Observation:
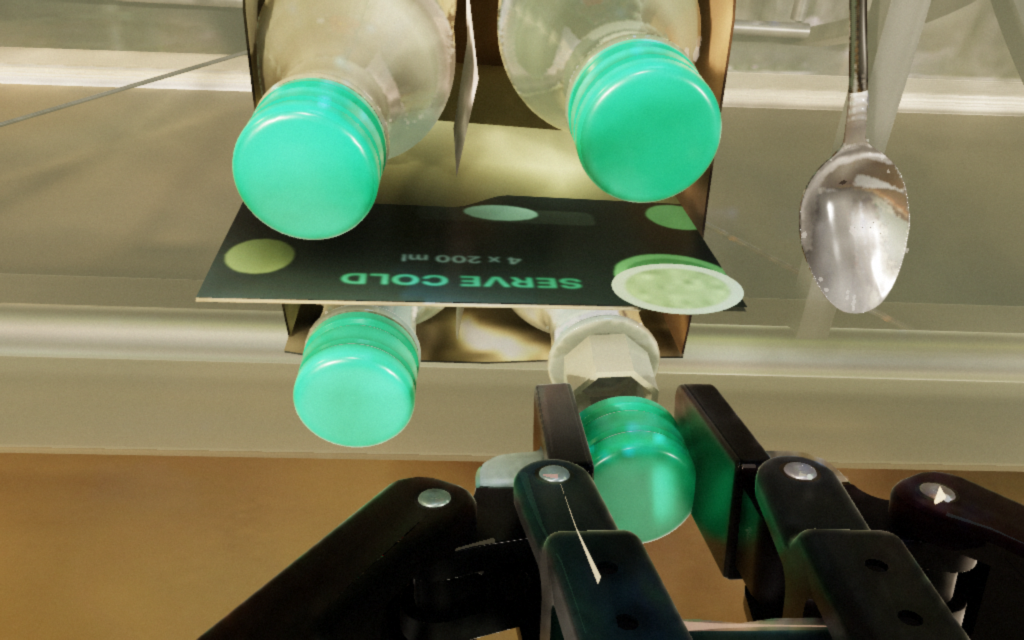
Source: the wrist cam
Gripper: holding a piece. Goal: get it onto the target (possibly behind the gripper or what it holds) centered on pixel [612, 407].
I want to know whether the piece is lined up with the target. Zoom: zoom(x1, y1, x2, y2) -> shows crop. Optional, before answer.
zoom(510, 330, 730, 550)
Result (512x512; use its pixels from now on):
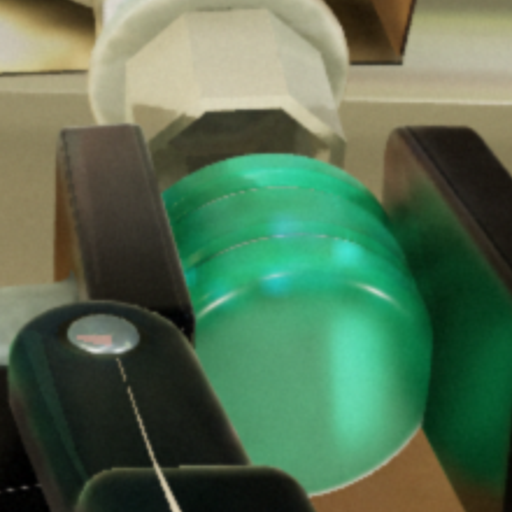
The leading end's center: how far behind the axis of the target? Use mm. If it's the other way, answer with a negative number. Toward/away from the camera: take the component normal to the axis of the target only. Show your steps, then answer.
Leading end at (256, 267), target at (239, 179)
Gap along the axis ≈ 8.2 mm
Pushed straight on, it lands at (243, 208)
Its miss has a component of 29.2 px away from the viewer
Scale that way ≈ 8.22 px/mm
Offset = 29.2 / 8.22 = 3.6 mm
Final answer: 3.6
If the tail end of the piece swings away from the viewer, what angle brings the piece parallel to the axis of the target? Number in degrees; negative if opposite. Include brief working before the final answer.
Leading end at (256, 267)
10 mm back along its center line: (276, 338)
If it were straight, that would be at (273, 347)
The difference has a component of 7.7 px toward the viewer
At about 8.44 px/mm, that's 7.7 / 8.44 = 0.9 mm
Its tail end leans asin(0.9 / 10) = 5° that way, so its leading end points away from the viewer
Final answer: 5
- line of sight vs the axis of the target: 40 degrees
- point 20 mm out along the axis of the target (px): (273, 332)
